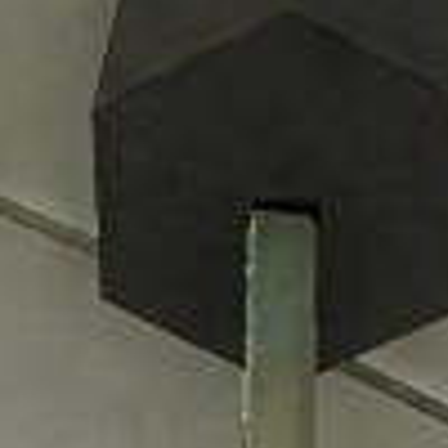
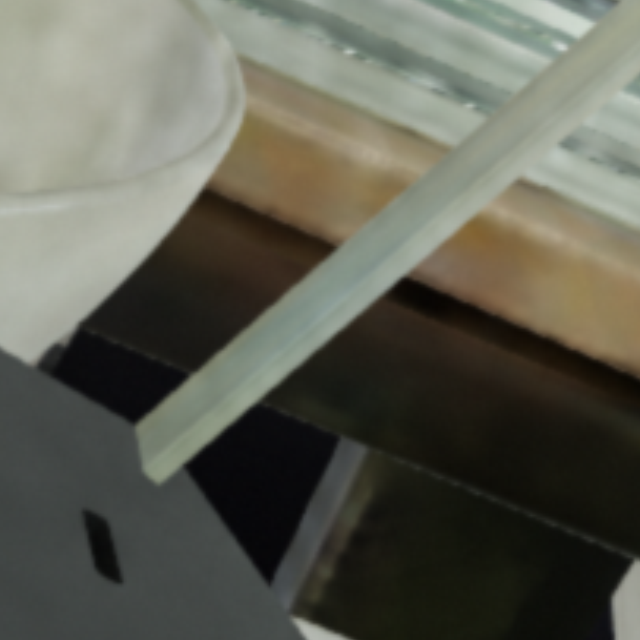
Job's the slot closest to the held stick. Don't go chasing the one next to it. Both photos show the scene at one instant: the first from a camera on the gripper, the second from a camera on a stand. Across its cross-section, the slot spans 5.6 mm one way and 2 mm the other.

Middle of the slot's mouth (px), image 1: (287, 210)
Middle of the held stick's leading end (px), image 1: (282, 220)
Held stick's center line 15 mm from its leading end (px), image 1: (281, 328)
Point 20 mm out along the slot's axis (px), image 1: (282, 327)
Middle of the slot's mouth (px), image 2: (102, 545)
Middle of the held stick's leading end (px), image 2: (147, 454)
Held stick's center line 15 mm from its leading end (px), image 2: (359, 271)
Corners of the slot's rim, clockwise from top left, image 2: (80, 506), (107, 519), (123, 586), (96, 572)
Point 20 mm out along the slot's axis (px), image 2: (349, 297)
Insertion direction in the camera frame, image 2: [-0.68, 0.66, 0.33]
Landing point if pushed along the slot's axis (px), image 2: (70, 532)
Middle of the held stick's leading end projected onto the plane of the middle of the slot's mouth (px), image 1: (283, 185)

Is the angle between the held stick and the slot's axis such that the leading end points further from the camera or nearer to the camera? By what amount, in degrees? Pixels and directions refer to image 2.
4° nearer

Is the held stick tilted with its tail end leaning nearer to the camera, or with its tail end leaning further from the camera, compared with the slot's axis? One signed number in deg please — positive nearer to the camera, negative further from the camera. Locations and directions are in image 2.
-4

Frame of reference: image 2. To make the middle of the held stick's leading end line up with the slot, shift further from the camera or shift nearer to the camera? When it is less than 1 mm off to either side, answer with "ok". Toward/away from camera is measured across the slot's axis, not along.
Further

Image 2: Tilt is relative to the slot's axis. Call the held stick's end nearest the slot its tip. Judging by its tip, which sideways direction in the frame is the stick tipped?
Left

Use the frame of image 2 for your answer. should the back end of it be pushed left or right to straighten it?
left
